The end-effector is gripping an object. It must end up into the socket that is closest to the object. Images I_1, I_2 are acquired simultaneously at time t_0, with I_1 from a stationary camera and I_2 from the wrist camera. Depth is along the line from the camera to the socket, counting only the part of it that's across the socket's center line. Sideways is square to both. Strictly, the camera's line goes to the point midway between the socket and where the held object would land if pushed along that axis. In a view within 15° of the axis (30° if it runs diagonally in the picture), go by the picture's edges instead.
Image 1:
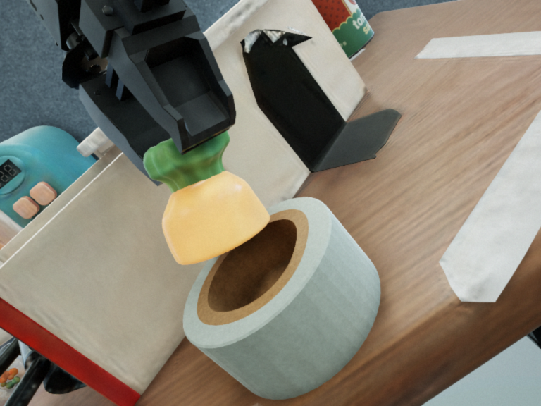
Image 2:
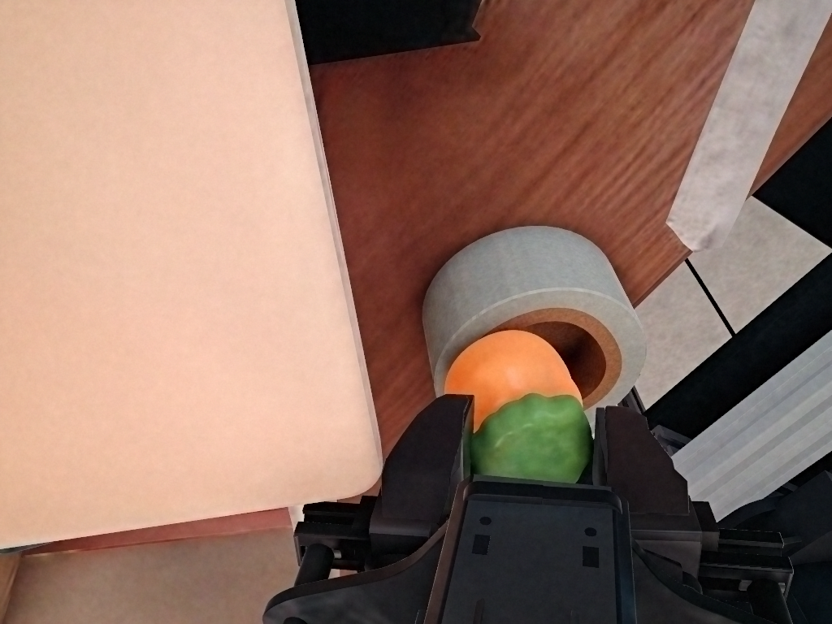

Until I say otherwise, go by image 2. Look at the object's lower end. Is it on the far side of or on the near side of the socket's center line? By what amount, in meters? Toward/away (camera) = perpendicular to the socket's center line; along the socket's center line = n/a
0.0061 m to the near side
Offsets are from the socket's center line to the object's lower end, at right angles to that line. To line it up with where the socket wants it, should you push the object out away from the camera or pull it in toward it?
Push out
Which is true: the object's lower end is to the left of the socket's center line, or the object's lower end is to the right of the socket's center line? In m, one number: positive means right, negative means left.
-0.0108
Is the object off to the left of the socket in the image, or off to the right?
It's off to the left.
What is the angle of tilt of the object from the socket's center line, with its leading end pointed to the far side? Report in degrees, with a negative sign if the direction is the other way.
21
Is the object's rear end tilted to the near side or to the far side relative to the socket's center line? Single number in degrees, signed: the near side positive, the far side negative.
21
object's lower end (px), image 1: (225, 240)
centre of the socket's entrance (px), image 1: (251, 262)
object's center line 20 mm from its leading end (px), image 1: (202, 192)
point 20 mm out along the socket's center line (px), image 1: (214, 225)
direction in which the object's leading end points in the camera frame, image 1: [0.41, 0.90, 0.17]
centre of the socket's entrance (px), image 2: (541, 372)
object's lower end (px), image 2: (509, 389)
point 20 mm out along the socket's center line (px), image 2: (557, 421)
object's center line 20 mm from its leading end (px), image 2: (520, 421)
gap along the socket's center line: 0.0083 m
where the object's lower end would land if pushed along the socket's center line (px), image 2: (503, 369)
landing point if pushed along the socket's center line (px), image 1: (239, 254)
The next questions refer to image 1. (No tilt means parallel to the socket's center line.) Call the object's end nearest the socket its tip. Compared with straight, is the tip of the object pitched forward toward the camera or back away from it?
The tip is pitched forward toward the camera.
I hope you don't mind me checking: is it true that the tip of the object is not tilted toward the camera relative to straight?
No
